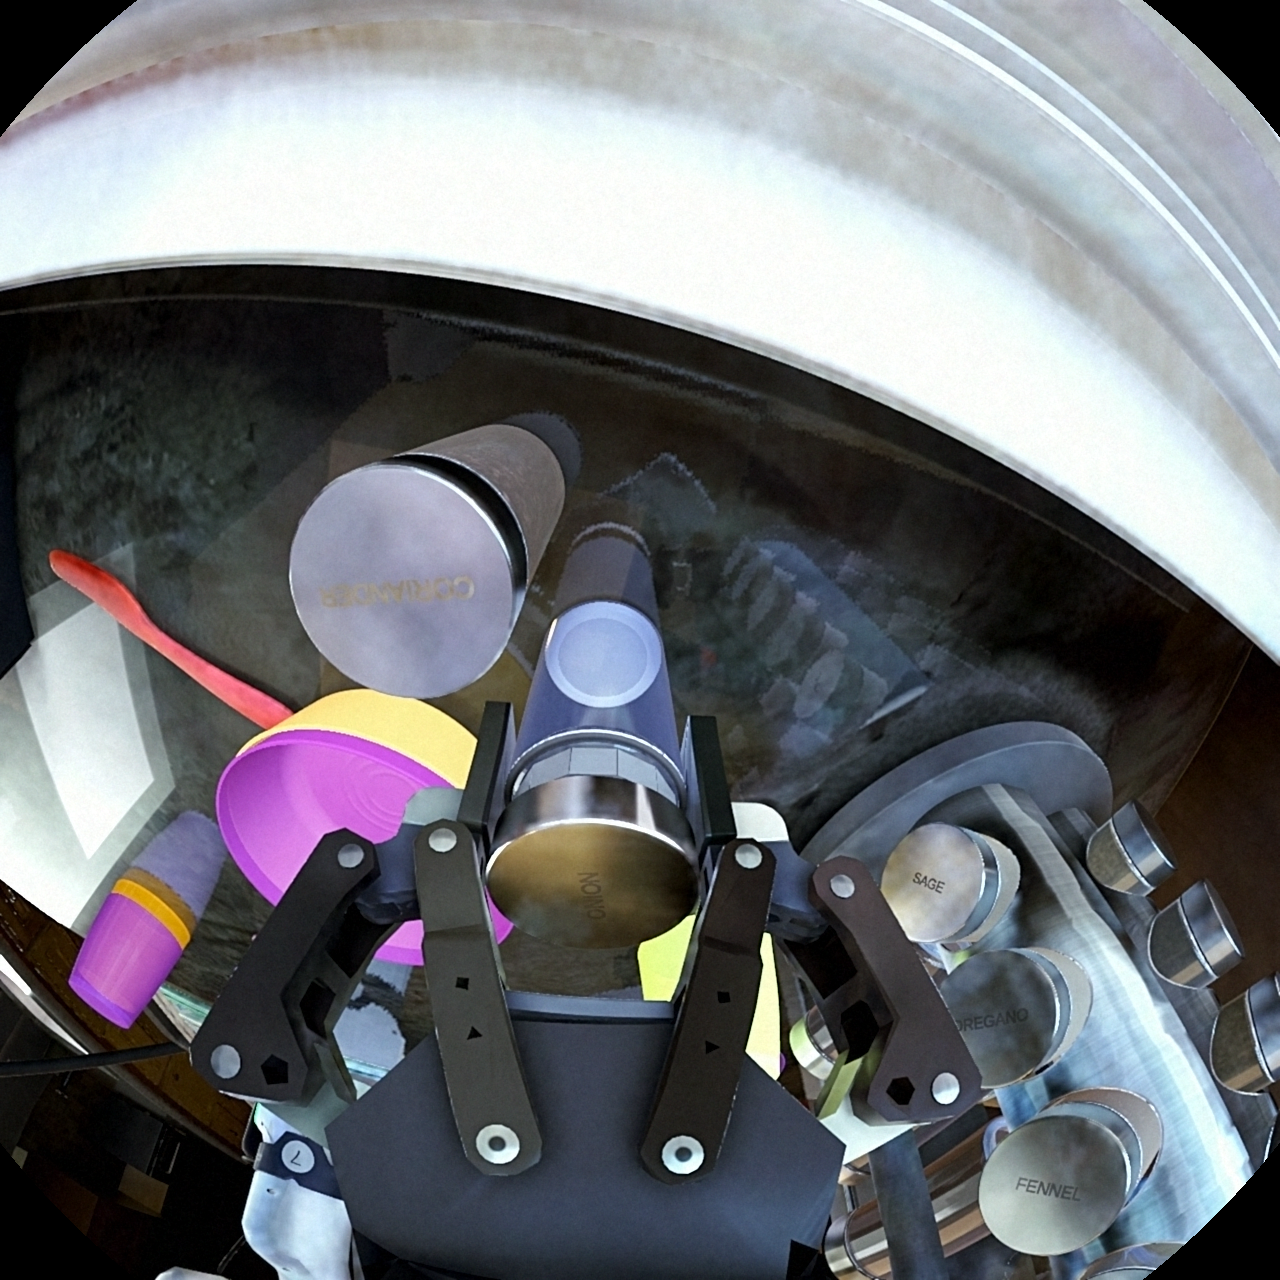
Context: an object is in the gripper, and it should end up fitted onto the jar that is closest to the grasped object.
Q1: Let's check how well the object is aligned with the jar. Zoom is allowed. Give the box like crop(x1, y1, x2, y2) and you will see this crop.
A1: crop(470, 670, 770, 970)
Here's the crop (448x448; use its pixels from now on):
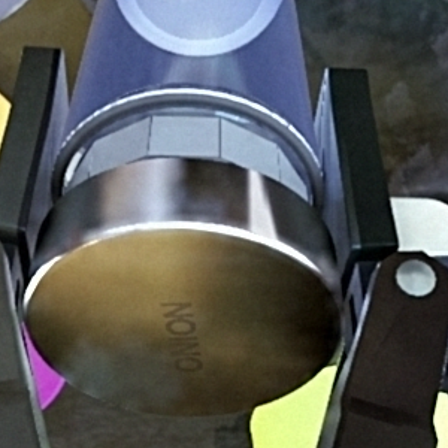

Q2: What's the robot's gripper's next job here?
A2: It's lined up and straight, so guide it straight on.

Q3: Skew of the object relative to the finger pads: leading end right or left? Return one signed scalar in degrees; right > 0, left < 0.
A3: 0
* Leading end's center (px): (185, 268)
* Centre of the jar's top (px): (185, 249)
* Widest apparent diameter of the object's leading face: 301 px
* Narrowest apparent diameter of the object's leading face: 197 px
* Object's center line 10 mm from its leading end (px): (183, 322)
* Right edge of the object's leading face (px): (334, 272)
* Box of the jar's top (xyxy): [60, 154, 310, 326]
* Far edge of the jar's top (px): (182, 327)
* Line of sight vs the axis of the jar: 46°
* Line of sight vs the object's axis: 48°
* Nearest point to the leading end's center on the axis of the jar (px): (184, 268)
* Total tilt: 1°
